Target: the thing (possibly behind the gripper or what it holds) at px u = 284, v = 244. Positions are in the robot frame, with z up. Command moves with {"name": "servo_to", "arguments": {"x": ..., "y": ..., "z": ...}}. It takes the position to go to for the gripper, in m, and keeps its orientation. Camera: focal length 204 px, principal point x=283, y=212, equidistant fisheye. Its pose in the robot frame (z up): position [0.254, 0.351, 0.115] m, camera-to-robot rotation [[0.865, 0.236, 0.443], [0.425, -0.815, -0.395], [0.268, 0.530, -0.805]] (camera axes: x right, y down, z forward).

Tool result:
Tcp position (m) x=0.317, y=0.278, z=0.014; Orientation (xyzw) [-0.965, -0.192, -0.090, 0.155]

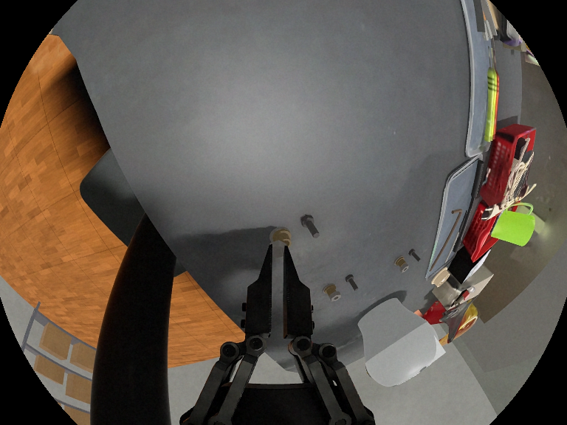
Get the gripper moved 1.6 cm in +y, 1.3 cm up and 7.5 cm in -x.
{"name": "servo_to", "arguments": {"x": 0.242, "y": 0.294, "z": 0.027}}

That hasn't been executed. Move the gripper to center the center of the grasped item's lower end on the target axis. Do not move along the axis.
{"name": "servo_to", "arguments": {"x": 0.323, "y": 0.279, "z": 0.014}}
